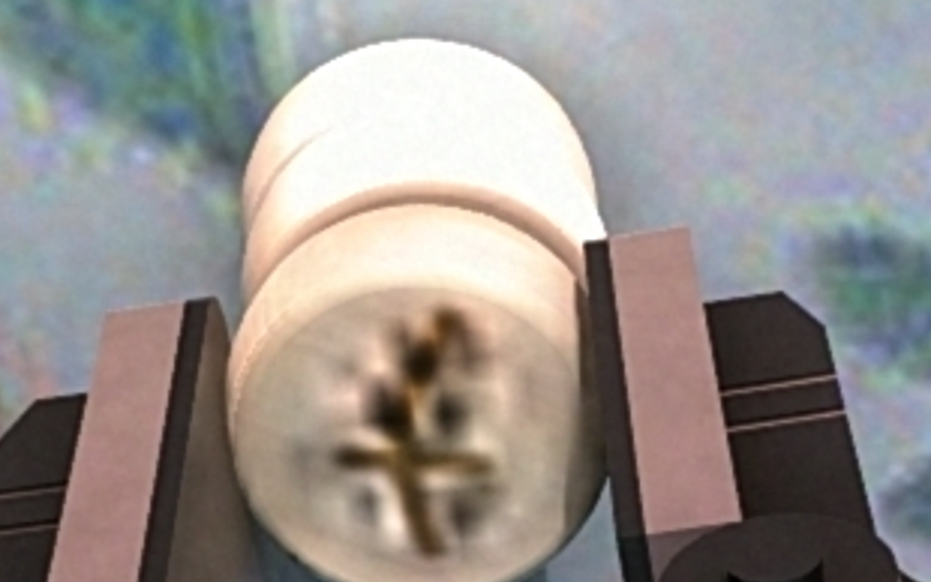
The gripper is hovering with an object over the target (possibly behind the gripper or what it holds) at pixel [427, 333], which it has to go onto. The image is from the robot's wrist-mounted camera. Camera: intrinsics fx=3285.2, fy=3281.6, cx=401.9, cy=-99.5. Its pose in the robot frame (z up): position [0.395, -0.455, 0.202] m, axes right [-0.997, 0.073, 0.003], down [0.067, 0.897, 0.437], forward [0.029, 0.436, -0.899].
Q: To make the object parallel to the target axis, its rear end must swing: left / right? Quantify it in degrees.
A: right, 2°
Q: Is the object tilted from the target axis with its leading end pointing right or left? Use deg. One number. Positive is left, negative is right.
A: -2
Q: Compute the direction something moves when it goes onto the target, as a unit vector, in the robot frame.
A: [0.00, 0.00, -1.00]
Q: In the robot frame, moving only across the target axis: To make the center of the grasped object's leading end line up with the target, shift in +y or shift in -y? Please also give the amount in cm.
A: 0.0 cm
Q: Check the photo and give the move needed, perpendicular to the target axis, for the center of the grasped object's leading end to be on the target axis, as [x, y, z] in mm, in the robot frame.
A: [-0.3, -0.2, 0.0]
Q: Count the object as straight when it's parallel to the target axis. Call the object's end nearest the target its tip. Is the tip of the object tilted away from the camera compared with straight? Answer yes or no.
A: yes
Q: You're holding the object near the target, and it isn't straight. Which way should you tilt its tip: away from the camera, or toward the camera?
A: toward
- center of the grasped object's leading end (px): (423, 368)
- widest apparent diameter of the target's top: 363 px
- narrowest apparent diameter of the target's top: 304 px
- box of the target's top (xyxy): [246, 175, 608, 481]
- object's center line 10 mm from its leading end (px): (419, 442)
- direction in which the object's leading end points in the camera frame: [0.03, -0.32, 0.95]
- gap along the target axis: 0.4 cm
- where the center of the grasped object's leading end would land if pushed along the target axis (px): (422, 335)
